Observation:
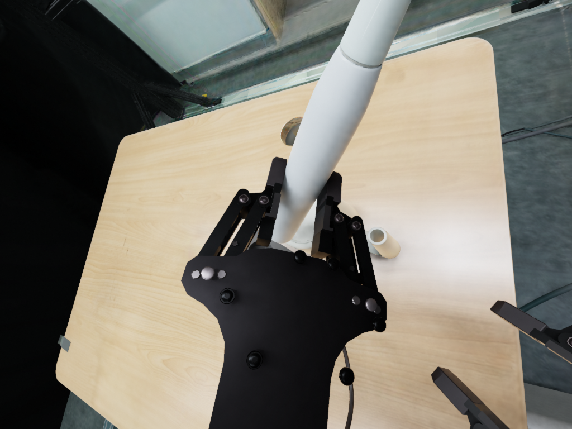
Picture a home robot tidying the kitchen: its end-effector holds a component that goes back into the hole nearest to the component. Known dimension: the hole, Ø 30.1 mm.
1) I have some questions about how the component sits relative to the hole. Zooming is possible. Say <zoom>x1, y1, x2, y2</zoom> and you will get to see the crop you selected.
<zoom>190, 140, 350, 300</zoom>
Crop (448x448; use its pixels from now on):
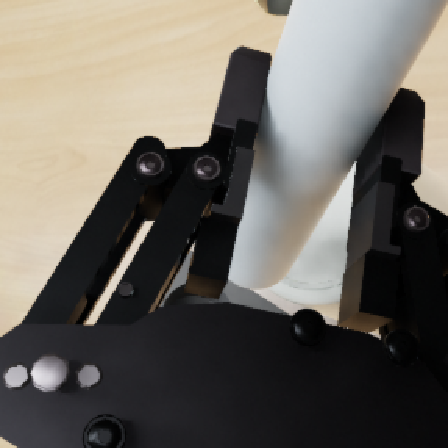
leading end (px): [253, 253]
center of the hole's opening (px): [198, 315]
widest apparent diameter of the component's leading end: 79 px
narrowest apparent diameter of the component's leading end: 71 px
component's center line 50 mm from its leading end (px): [290, 170]
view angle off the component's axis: 25 degrees
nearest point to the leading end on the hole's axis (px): [227, 232]
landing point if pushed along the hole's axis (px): [217, 331]
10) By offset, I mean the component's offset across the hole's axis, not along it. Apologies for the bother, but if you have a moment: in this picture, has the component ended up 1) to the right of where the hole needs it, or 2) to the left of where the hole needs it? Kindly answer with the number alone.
1
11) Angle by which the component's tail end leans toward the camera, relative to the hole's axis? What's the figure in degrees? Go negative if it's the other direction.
0
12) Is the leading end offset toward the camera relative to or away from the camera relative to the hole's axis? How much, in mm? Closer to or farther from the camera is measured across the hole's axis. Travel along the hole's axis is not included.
toward, 3.4 mm
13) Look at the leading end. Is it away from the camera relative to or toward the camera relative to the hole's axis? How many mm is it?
toward, 3.4 mm
